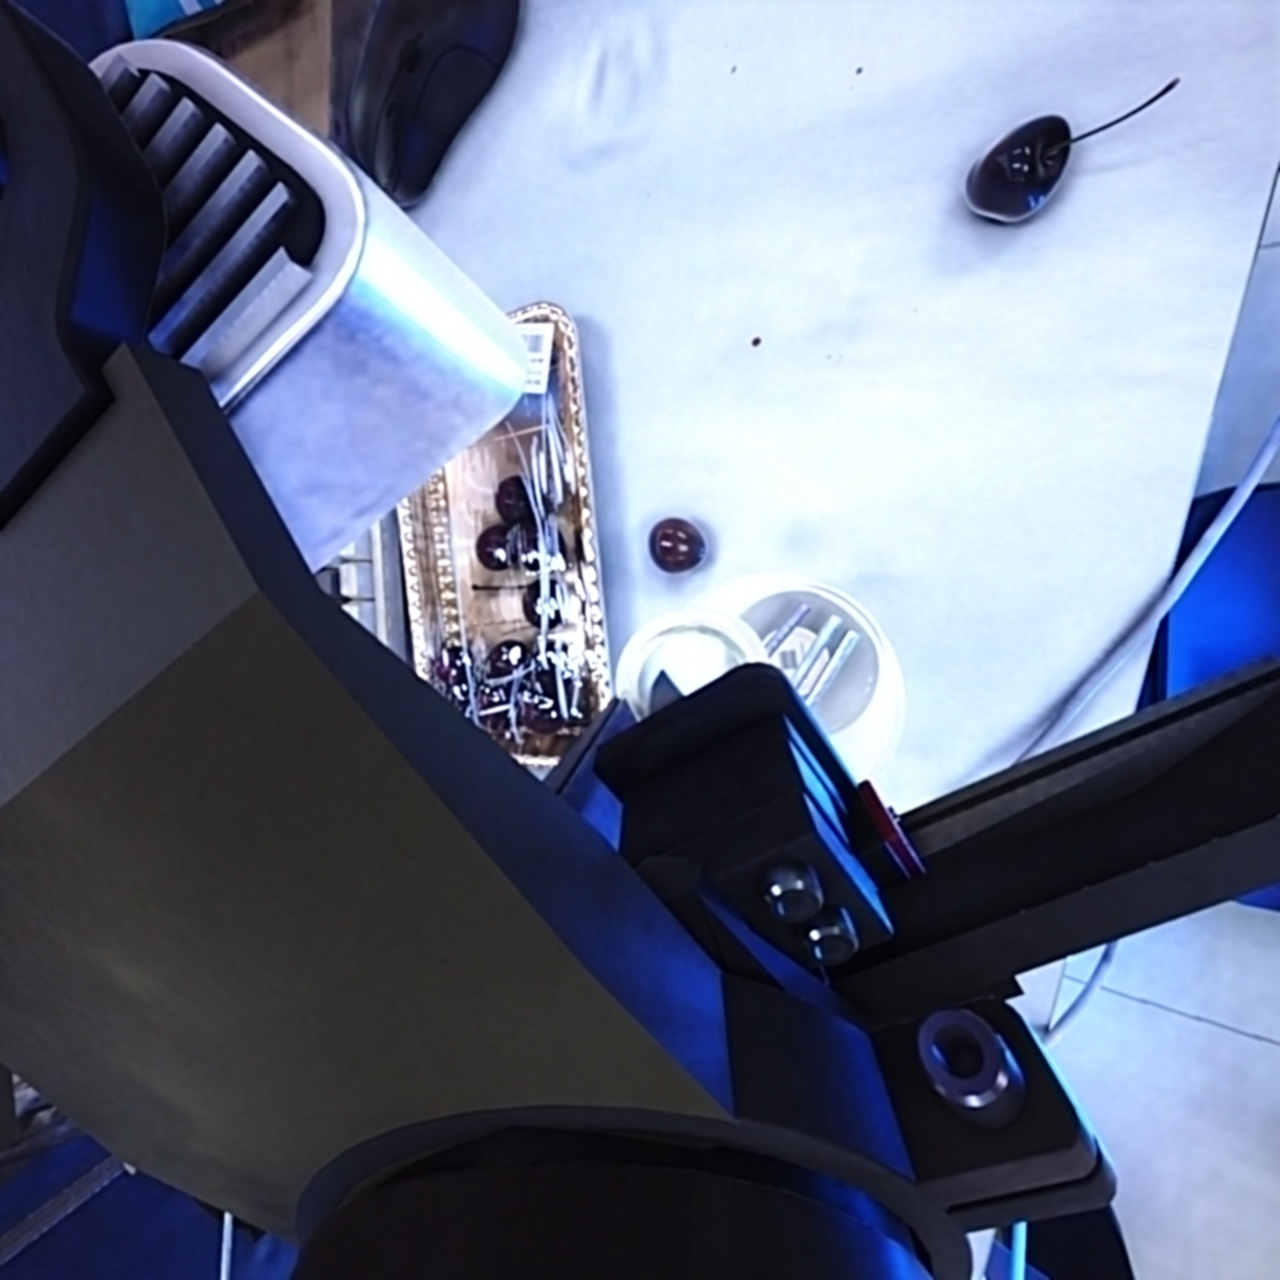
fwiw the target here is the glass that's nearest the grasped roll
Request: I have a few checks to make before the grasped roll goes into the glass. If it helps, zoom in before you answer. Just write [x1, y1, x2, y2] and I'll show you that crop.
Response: [400, 480, 960, 1040]
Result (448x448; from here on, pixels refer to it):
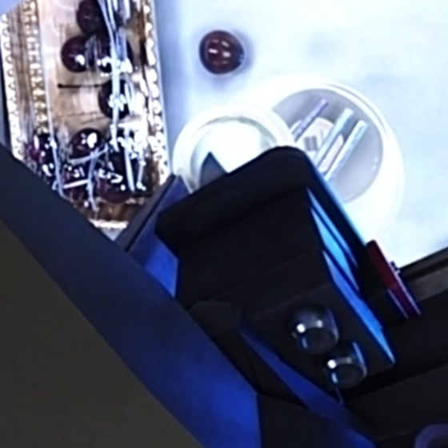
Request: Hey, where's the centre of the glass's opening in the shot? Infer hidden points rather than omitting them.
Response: (289, 174)
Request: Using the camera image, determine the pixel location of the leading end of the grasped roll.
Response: (239, 157)
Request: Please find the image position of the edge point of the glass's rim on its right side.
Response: (394, 184)
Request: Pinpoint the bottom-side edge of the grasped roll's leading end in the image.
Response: (238, 211)
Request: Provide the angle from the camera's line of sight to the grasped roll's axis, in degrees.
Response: 13 degrees
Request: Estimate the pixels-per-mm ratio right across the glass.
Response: 2.6
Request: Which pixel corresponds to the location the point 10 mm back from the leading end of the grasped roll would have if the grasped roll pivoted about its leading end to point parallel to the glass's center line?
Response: (230, 161)
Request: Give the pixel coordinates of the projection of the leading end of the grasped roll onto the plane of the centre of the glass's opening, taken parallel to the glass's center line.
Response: (251, 150)
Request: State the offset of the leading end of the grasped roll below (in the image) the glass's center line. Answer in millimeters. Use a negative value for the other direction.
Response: -8.5
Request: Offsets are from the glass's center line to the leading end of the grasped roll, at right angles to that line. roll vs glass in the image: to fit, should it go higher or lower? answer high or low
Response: low
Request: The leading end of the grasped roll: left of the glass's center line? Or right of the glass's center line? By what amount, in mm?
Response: left, 15.2 mm
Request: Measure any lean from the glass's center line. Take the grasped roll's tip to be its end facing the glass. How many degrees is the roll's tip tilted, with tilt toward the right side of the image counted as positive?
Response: -11°
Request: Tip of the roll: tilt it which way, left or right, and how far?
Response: 11° to the right
